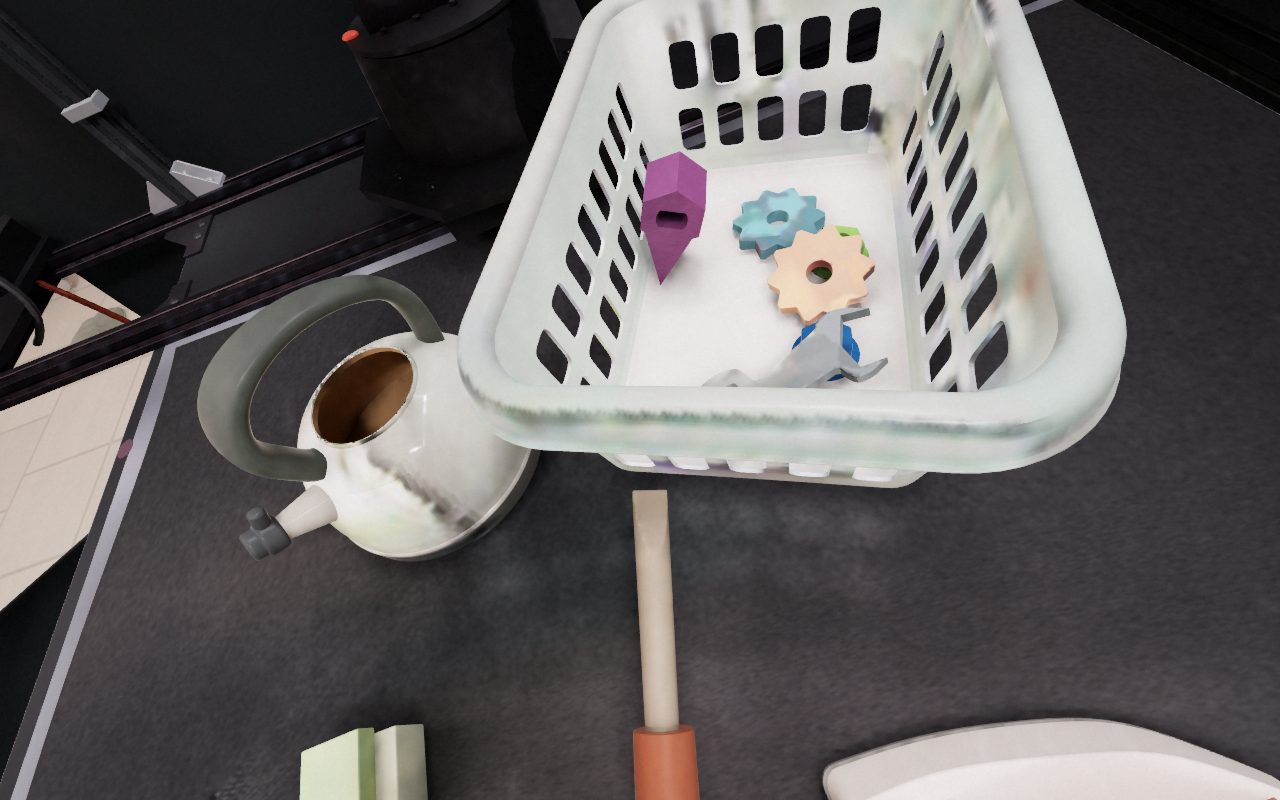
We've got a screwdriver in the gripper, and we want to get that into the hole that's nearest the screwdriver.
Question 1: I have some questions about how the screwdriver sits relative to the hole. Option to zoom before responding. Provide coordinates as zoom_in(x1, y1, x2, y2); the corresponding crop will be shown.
zoom_in(360, 130, 940, 710)
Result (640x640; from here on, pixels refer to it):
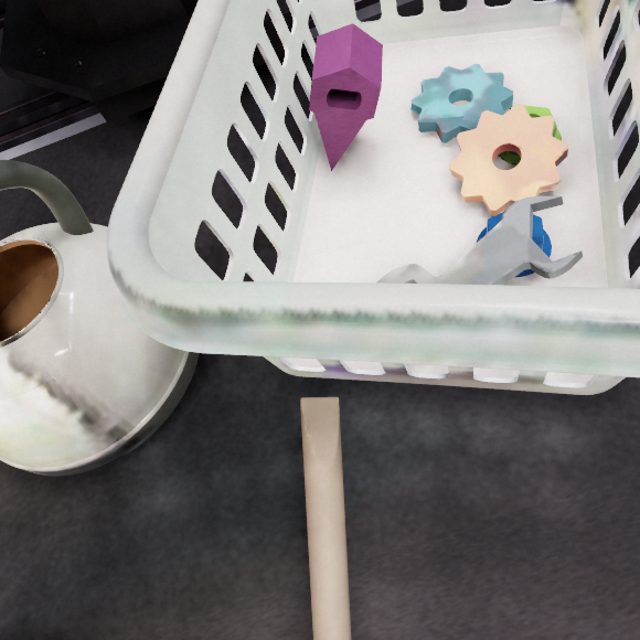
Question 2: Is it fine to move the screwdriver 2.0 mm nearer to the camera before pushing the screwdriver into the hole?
Not yet. That move goes the wrong way. Tilt the screwdriver's tail end 7° to the left and 5° nearer to the camera, pivoting on its leading end. Shift the screwdriver 2.0 mm further from the camera. Then push it straight in.
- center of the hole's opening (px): [343, 99]
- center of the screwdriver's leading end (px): [319, 397]
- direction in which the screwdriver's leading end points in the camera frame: [-0.05, -0.91, 0.41]
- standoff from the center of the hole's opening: 149.7 mm
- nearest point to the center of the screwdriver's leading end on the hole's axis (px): [320, 399]
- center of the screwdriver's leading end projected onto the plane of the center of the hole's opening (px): [343, 96]
